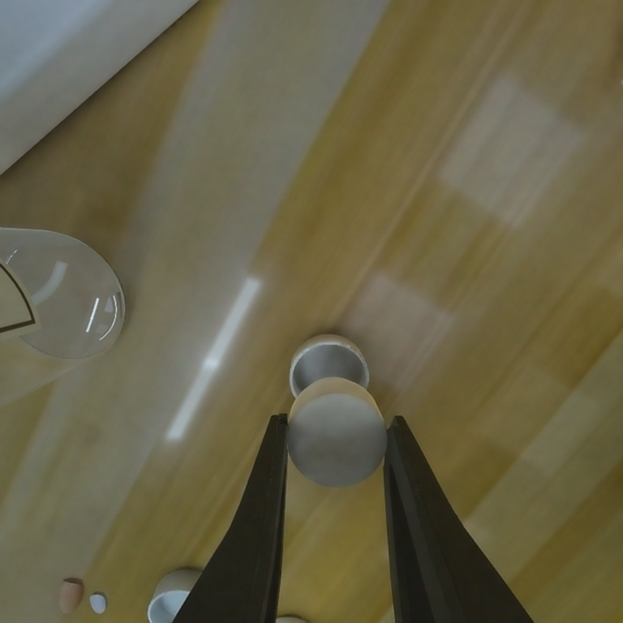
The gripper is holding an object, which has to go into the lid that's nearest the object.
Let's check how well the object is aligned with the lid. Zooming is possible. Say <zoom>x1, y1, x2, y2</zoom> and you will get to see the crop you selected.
<zoom>200, 330, 400, 530</zoom>
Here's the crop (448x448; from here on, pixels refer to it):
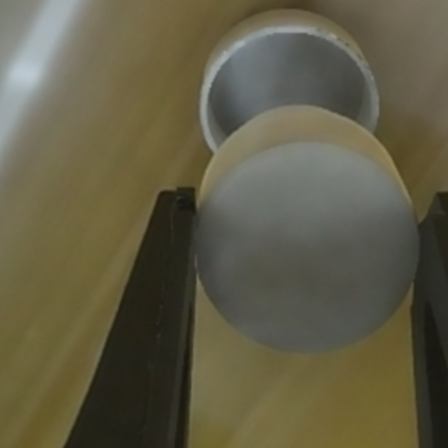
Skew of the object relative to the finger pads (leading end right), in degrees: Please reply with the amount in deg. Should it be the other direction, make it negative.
0
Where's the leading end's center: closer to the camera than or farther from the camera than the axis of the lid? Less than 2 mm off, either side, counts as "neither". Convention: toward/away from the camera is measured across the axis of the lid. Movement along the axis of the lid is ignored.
Farther
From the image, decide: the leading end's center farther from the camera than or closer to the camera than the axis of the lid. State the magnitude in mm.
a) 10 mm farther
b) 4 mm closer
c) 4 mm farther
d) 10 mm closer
a
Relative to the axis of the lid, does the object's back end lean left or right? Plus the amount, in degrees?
0°
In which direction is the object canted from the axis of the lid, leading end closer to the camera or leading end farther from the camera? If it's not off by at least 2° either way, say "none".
Farther
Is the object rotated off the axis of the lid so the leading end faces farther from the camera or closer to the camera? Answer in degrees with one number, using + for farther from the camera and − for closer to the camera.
7
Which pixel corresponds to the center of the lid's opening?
(289, 110)
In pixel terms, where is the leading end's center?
(298, 183)
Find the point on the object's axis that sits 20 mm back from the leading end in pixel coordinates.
(305, 237)
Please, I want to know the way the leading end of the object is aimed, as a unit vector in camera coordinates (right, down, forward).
[0.01, -0.12, 0.99]
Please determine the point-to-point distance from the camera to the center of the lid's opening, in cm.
14.3 cm
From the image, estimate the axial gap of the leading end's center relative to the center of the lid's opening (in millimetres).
9 mm
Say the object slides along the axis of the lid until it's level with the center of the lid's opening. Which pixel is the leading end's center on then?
(294, 158)
